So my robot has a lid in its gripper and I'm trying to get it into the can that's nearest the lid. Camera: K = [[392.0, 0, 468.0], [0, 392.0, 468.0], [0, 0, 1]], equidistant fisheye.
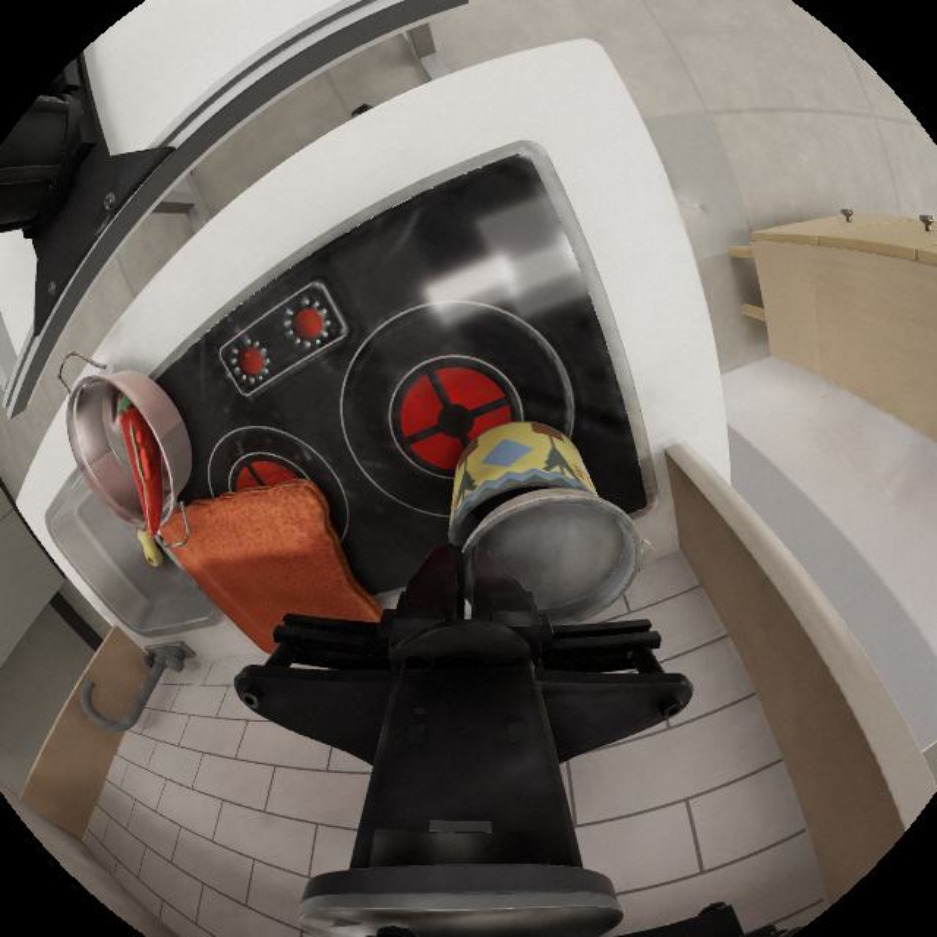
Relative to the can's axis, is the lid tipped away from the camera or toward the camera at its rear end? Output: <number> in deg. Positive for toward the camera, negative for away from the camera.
0

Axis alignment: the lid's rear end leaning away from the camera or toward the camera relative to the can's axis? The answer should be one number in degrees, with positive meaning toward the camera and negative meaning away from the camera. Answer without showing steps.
0

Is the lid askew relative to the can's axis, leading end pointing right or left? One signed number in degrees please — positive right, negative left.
-1

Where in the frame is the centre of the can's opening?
(530, 552)

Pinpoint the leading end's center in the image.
(548, 555)

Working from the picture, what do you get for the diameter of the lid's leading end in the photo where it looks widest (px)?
159

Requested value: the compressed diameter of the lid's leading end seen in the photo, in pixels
116

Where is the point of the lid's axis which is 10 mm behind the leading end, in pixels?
(552, 574)

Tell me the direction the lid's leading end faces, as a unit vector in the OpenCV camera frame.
[0.01, -0.50, 0.87]

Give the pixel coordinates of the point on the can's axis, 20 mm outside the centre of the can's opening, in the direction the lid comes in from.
(536, 591)

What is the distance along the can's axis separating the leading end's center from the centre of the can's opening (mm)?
6.1

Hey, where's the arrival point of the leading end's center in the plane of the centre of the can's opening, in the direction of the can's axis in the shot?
(546, 544)
